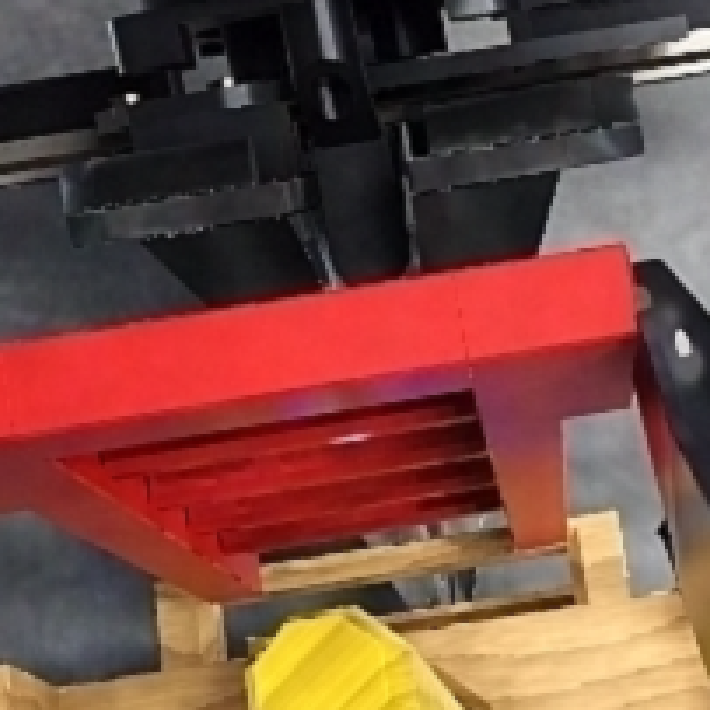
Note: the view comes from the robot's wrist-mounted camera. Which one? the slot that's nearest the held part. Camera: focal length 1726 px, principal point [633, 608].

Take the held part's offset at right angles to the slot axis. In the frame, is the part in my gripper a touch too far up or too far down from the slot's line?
up

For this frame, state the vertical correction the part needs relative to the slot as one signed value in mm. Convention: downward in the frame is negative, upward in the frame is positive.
-5 mm

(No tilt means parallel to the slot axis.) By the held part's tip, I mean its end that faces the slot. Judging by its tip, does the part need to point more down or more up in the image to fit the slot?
down

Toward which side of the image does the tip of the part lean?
Left

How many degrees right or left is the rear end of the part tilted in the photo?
4° right.
